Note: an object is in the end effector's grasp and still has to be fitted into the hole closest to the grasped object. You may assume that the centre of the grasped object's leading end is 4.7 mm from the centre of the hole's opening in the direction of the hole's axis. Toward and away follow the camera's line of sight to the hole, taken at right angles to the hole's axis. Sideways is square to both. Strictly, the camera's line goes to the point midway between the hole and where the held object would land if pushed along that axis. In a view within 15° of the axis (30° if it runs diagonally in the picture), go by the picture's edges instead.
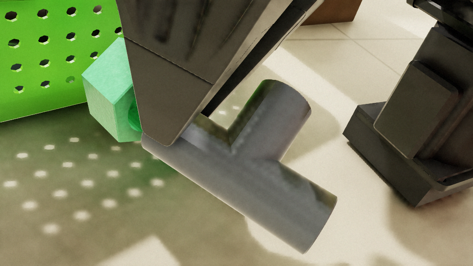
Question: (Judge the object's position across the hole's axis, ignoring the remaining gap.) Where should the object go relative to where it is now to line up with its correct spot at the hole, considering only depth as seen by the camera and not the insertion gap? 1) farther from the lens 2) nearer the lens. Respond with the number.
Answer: 2
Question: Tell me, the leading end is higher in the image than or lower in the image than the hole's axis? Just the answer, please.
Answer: lower
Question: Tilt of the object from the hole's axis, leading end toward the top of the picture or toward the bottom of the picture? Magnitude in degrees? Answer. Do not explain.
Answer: down, 8°
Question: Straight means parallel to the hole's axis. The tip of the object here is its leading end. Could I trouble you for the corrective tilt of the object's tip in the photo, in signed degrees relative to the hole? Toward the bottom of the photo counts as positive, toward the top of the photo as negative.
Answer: -8°
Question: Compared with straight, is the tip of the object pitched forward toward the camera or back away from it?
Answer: The tip is pitched forward toward the camera.
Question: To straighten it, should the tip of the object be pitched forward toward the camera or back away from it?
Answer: The tip should be pitched back away from the camera.
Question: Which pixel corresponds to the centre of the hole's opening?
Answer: (154, 105)
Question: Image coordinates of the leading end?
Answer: (160, 123)
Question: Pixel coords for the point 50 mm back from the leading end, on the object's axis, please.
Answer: (280, 200)
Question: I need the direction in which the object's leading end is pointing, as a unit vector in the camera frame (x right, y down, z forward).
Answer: [-0.83, -0.51, 0.23]
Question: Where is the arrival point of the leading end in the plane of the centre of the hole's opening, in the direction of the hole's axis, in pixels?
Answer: (152, 116)
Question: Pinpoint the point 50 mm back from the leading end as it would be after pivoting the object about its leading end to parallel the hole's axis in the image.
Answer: (263, 215)
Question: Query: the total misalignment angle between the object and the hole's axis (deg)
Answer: 14°
